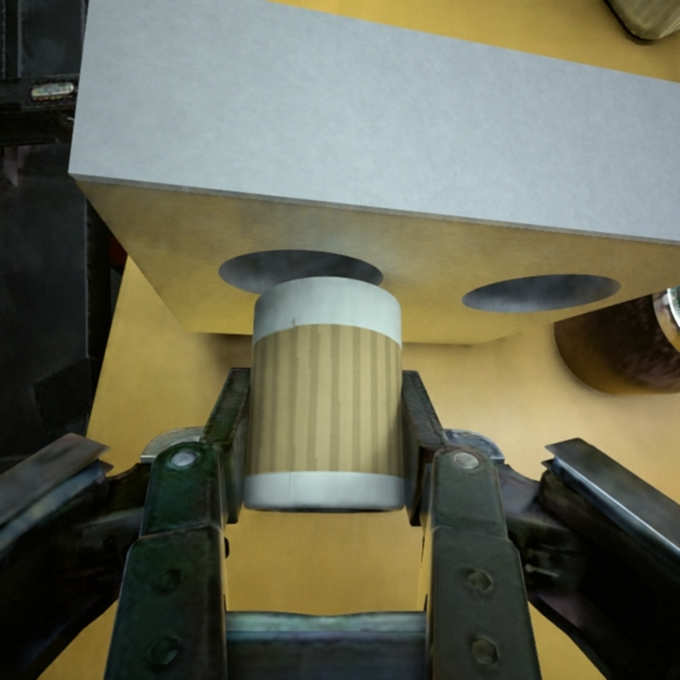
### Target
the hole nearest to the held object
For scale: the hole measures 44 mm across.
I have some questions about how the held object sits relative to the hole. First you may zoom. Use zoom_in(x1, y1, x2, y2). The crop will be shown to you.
zoom_in(140, 200, 500, 560)
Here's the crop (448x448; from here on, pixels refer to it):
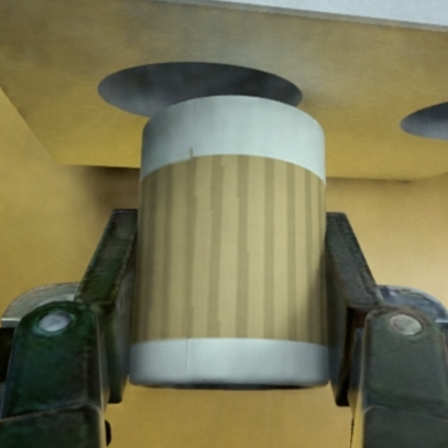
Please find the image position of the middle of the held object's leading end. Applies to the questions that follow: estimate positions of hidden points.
[233, 142]
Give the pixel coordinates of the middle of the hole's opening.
[201, 98]
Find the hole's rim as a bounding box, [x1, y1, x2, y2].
[97, 61, 302, 123]
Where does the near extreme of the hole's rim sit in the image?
[198, 61]
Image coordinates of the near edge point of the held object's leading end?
[237, 95]
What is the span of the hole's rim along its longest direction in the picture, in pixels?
205 px
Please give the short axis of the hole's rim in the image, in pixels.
61 px
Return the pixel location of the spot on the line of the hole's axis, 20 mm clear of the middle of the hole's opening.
[199, 189]
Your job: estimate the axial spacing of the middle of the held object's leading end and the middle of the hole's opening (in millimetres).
7 mm
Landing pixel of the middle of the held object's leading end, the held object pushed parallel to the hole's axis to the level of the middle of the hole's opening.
[234, 112]
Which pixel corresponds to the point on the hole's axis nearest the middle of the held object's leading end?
[200, 130]
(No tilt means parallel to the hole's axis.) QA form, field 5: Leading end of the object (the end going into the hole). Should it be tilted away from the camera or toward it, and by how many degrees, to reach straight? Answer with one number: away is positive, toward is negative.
-14°
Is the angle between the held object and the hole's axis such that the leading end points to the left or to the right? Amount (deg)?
0°
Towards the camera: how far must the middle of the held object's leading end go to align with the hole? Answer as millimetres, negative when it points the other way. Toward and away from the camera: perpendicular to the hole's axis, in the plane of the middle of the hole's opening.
11
